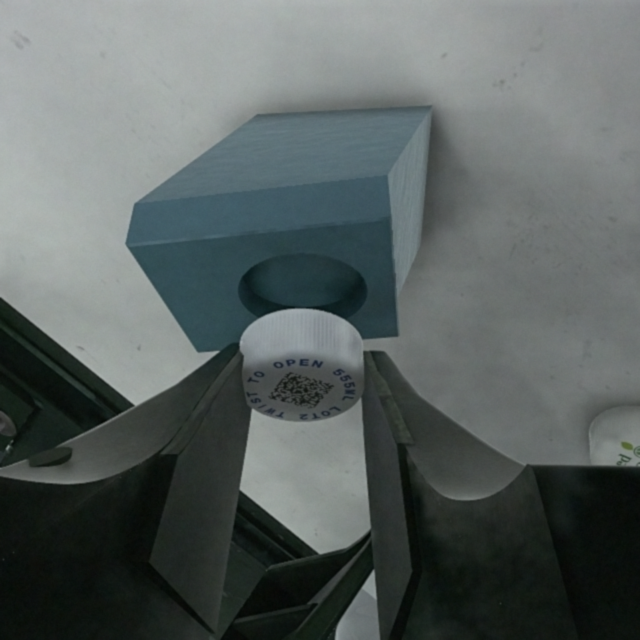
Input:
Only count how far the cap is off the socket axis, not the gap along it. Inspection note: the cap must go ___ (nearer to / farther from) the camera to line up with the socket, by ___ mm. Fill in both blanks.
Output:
Farther from, 3.8 mm
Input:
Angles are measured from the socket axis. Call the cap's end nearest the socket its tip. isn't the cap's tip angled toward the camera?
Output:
no
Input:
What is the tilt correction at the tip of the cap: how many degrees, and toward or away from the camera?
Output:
8° toward the camera
